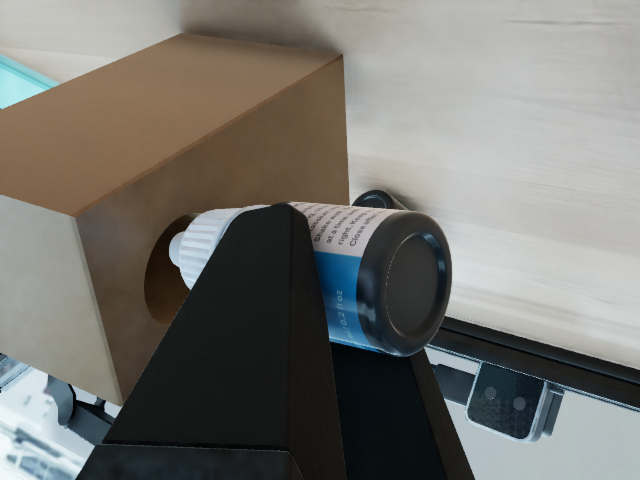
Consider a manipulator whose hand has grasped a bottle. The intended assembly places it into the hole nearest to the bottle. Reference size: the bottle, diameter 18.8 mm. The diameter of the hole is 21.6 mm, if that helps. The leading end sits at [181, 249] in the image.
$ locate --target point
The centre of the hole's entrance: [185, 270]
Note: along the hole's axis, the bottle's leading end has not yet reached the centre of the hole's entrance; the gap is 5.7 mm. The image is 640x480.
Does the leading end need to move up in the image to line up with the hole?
No
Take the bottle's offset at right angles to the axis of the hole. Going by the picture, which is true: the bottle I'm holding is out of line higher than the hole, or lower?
higher
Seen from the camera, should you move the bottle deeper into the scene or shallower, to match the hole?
Deeper
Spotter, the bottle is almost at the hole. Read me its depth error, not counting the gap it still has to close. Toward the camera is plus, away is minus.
+11 mm
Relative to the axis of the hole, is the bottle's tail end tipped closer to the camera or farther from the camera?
Closer
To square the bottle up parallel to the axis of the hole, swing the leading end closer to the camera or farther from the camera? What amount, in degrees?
12.7 degrees closer
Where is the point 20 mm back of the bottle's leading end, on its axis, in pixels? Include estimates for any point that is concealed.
[266, 262]
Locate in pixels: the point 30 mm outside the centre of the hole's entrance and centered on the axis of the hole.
[326, 315]
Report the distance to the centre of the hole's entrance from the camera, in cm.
14.1 cm
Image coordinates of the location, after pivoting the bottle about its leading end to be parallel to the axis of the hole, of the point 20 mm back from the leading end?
[279, 279]
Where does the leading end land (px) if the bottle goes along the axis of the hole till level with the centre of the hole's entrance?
[155, 241]
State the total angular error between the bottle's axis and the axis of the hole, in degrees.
13.7
